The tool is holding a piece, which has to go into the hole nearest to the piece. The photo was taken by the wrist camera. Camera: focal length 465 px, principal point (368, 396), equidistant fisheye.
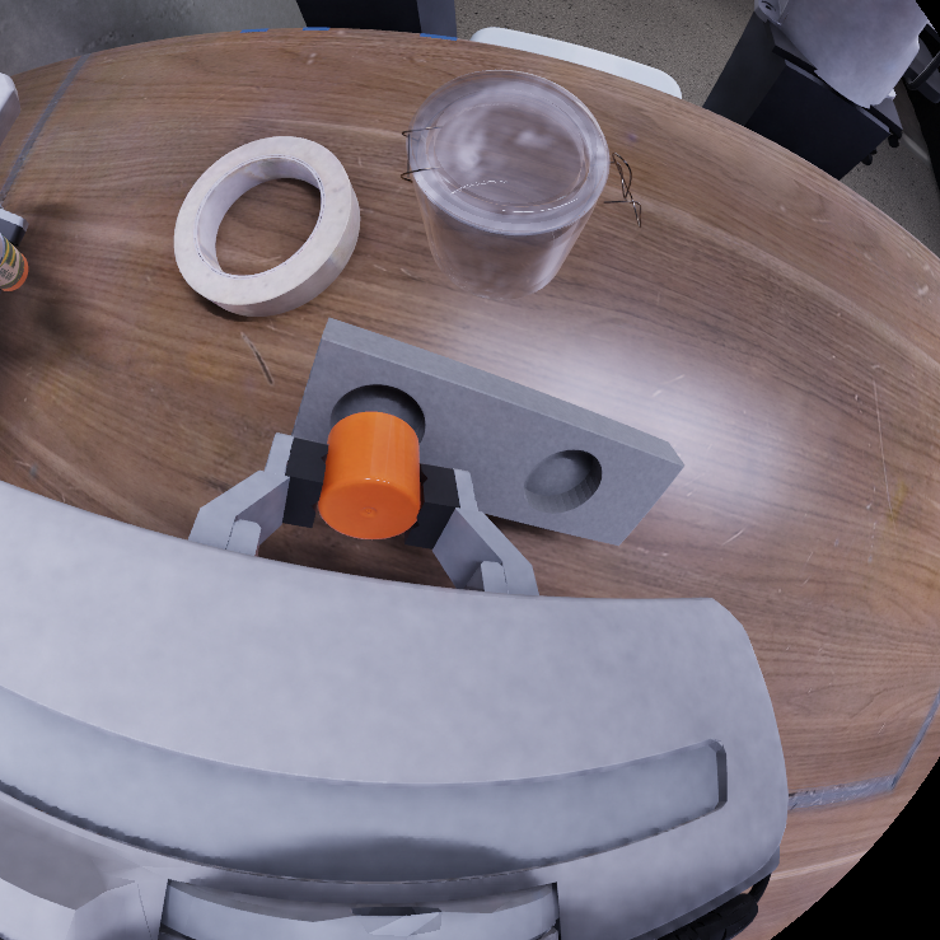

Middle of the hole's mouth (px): (377, 426)
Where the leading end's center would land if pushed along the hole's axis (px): (375, 417)
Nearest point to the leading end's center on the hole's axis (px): (375, 454)

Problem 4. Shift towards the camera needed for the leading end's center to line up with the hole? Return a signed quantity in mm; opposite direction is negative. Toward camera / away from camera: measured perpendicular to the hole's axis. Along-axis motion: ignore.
-3.2

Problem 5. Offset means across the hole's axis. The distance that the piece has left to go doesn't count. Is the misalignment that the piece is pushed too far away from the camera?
No
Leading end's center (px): (373, 445)

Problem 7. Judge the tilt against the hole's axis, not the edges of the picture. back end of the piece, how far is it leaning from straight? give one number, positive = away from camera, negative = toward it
+9°

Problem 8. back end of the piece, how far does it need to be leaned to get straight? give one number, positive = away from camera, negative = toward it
-9°
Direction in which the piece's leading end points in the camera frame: [0.05, -0.63, 0.77]
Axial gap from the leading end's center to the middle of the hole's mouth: 15.0 mm
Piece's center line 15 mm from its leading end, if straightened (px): (370, 479)
